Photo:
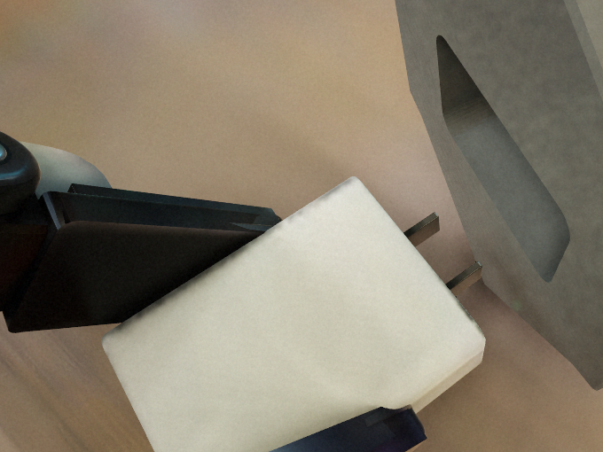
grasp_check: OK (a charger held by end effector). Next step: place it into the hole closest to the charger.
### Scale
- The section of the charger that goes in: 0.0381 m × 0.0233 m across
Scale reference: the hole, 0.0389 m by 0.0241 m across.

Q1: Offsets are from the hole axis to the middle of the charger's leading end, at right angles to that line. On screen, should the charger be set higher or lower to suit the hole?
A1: higher
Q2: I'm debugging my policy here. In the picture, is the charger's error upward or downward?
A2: Downward
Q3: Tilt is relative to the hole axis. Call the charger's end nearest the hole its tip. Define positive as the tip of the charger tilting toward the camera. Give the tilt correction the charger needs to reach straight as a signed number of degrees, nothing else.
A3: 6
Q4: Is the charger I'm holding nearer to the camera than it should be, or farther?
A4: It's farther than it should be.
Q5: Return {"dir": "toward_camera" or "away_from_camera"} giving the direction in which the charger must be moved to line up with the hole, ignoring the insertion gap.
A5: {"dir": "toward_camera"}
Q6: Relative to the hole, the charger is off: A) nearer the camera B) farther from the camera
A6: B
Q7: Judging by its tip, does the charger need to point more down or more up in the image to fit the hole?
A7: down
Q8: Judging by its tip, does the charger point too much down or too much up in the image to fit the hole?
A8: up
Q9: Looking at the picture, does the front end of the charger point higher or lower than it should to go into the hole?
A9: higher
